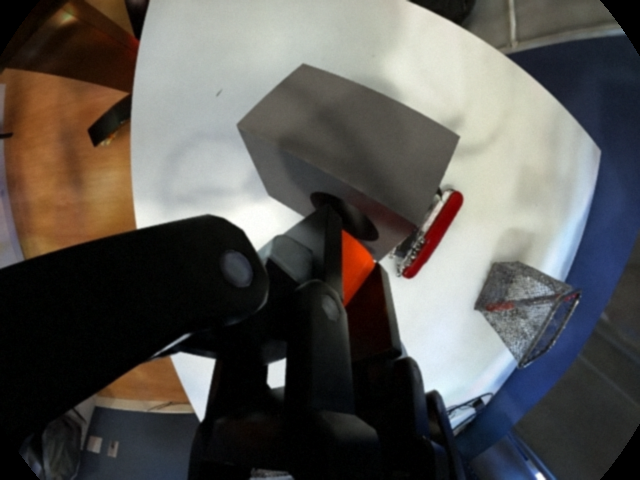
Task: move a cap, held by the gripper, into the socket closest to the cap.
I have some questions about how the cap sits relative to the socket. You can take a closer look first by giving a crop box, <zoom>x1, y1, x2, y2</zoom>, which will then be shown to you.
<zoom>270, 150, 410, 290</zoom>
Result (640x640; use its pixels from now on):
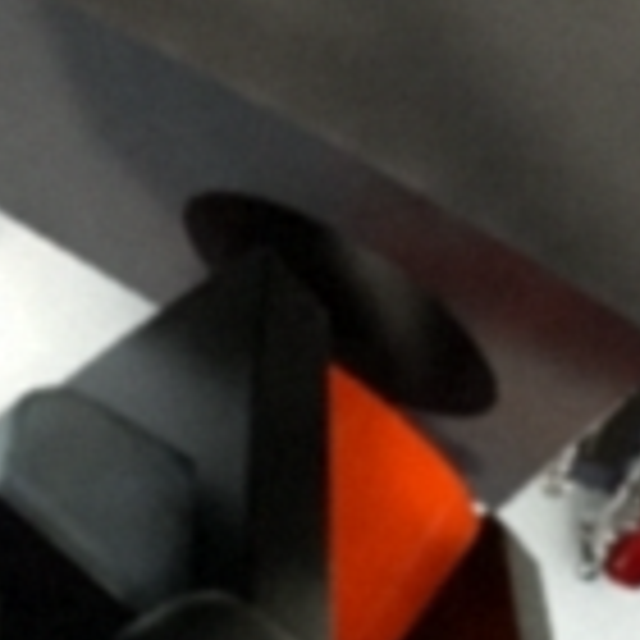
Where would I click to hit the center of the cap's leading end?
(339, 434)
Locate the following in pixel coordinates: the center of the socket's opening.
(335, 311)
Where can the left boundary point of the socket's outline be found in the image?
(182, 214)
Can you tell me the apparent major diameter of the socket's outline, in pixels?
368 px
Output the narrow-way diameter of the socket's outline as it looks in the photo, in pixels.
123 px
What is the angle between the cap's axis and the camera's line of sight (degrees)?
74 degrees
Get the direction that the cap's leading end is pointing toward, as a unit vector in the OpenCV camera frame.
[0.61, -0.76, 0.24]
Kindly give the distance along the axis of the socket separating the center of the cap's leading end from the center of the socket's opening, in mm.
6.4 mm
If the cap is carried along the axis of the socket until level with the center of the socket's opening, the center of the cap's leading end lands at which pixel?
(380, 370)
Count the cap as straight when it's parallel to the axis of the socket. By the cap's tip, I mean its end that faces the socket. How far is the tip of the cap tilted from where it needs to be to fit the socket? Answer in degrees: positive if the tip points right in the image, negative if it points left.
+5°
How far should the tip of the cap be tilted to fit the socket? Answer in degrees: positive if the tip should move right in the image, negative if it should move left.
-5°
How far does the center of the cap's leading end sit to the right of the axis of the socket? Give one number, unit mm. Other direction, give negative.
5.5
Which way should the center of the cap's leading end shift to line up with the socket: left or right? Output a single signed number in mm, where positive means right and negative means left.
-5.5
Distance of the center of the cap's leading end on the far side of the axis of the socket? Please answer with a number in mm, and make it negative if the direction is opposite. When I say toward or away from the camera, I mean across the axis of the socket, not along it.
6.3
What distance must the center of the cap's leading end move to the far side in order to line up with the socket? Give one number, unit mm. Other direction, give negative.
-6.3
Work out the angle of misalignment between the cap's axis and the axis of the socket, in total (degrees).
5 degrees
